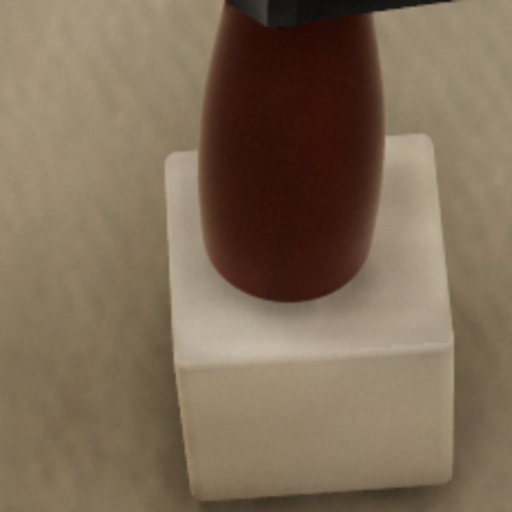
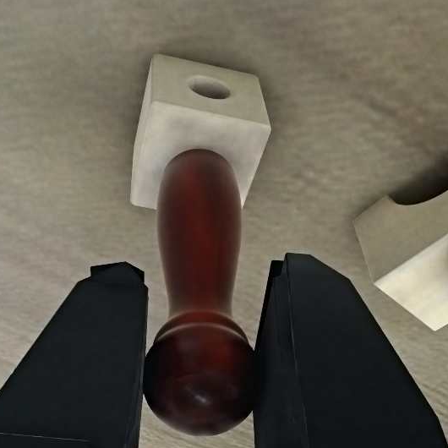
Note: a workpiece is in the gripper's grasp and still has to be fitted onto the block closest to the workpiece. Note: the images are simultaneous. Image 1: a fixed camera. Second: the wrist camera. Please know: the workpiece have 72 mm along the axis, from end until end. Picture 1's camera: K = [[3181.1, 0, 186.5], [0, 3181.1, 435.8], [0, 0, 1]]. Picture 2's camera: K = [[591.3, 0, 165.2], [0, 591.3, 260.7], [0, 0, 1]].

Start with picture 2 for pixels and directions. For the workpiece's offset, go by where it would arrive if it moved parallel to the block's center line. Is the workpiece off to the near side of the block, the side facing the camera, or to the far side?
far

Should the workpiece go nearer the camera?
Yes

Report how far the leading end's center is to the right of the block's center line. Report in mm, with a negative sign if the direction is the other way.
+0.3

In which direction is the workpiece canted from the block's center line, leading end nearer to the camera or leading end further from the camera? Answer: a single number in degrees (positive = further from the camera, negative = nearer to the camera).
+4

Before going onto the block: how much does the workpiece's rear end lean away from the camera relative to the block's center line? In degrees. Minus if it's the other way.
-4
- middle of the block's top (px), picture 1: (305, 241)
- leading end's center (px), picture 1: (286, 239)
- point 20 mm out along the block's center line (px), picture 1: (298, 122)
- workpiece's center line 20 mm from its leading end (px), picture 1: (292, 116)
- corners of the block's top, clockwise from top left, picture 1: (163, 146), (431, 126), (454, 341), (173, 361)
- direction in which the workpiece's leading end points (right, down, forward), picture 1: [0.00, 0.57, 0.82]
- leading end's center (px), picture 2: (198, 180)
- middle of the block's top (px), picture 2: (197, 169)
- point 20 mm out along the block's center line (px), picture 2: (197, 219)
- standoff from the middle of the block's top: 1.7 mm
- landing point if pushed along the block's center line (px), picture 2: (198, 177)
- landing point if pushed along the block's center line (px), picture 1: (287, 248)

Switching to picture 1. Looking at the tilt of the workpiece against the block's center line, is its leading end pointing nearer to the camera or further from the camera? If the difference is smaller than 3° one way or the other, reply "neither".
neither

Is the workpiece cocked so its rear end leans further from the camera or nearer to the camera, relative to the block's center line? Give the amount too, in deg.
further, 1°
